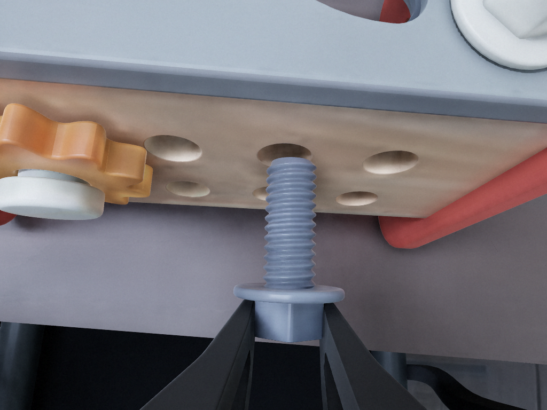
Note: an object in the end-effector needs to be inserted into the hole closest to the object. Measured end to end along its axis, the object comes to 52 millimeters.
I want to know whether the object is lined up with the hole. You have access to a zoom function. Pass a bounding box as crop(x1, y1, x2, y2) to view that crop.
crop(200, 80, 460, 340)
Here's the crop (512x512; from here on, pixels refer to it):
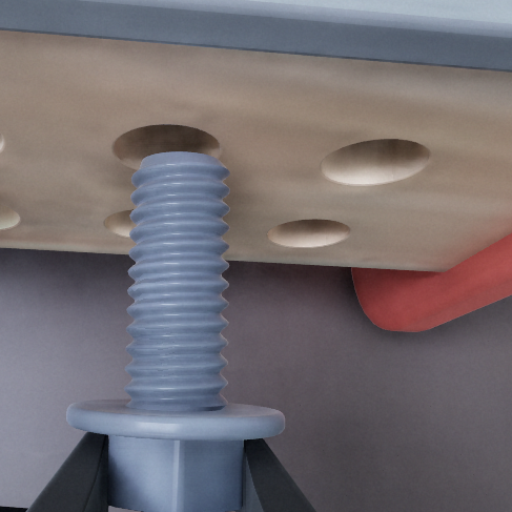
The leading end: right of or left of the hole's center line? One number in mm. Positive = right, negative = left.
2.8
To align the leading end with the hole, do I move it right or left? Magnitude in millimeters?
2.8 mm left
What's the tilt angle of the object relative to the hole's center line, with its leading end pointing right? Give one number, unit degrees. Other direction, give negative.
0.7
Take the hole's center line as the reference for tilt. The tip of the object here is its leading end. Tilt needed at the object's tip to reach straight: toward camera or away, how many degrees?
Away, 10.7°
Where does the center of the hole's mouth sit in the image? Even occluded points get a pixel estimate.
(166, 150)
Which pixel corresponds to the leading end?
(183, 162)
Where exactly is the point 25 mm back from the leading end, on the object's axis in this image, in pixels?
(180, 318)
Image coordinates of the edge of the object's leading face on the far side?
(183, 174)
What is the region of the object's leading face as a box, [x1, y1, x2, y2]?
[139, 149, 228, 174]
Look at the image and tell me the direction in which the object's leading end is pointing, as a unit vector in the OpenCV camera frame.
[0.03, -0.99, 0.15]
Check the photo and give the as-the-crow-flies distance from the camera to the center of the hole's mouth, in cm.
11.2 cm
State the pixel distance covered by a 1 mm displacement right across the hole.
6.2
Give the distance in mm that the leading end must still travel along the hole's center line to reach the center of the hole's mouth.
2.2 mm
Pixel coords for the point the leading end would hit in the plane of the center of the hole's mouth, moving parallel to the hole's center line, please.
(183, 150)
